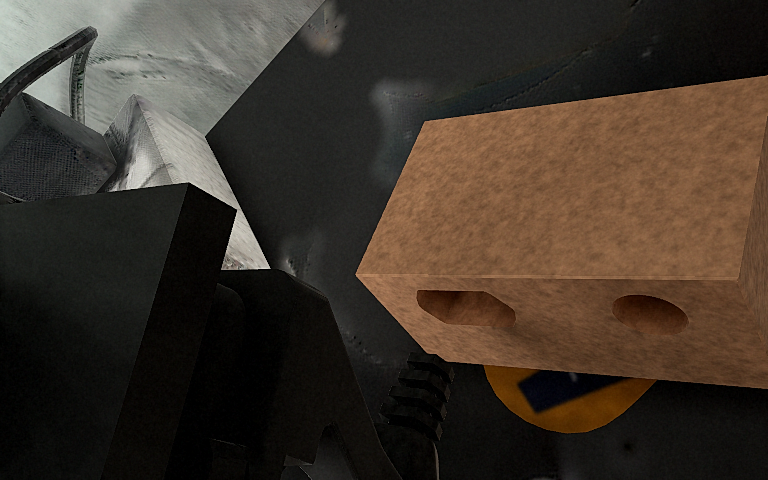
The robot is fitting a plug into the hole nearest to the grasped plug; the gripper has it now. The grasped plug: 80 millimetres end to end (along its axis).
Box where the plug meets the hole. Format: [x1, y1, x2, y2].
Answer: [320, 230, 570, 480]
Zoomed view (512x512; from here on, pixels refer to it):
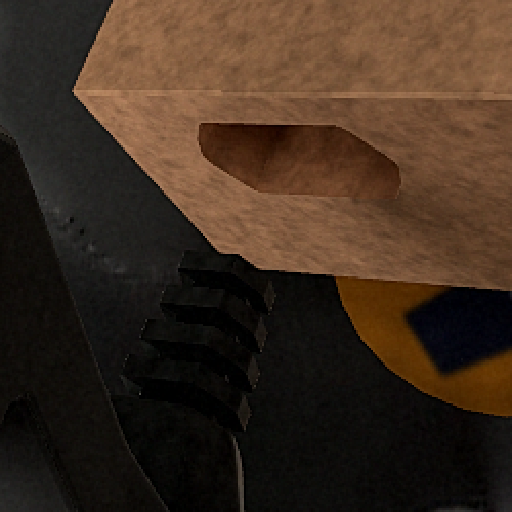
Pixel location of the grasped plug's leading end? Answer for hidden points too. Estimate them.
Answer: [230, 273]
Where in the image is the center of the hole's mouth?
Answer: [296, 161]
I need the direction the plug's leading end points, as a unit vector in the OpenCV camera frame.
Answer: [0.35, -0.80, 0.49]
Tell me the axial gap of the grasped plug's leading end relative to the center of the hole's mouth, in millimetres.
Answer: 16 mm
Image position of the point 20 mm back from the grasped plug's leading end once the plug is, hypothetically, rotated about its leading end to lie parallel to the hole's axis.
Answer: [167, 440]
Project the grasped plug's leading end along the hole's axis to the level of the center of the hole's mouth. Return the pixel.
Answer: [275, 153]
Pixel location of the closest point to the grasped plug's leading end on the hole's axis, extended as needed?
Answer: [252, 281]
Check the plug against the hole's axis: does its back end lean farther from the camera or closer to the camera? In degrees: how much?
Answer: Closer, 1 deg
